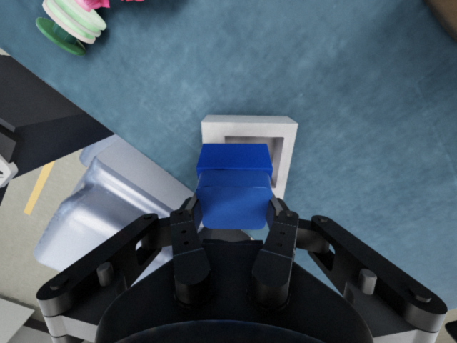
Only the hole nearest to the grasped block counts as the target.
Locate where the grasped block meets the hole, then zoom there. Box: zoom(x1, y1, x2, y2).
zoom(140, 50, 340, 250)
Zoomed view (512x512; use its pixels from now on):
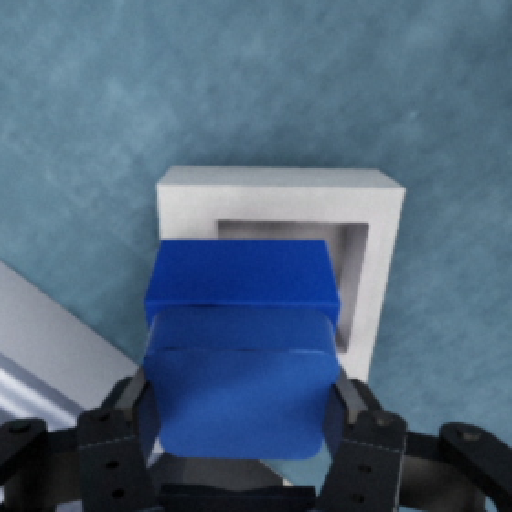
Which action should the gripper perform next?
Swing the grasped block's back end 13° towards the camera, pivoting on its leading end. Move the grasped block 20 mm right and 2 mm away from the camera. Then push it straight in.
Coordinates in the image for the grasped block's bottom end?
[242, 302]
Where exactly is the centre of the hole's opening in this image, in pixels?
[285, 291]
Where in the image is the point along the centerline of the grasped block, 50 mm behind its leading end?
[240, 394]
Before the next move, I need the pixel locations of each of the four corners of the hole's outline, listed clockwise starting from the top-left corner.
[213, 219], [369, 223], [347, 353], [213, 350]
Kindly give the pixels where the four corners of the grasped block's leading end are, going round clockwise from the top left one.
[160, 237], [326, 238], [308, 354], [175, 352]
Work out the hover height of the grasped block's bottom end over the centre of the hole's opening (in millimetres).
12 mm
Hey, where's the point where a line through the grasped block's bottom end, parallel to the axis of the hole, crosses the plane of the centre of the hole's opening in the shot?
[242, 290]
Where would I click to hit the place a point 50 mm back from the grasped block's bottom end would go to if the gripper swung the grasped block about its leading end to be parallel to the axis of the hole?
[241, 370]
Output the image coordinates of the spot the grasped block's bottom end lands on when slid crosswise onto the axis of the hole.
[287, 303]
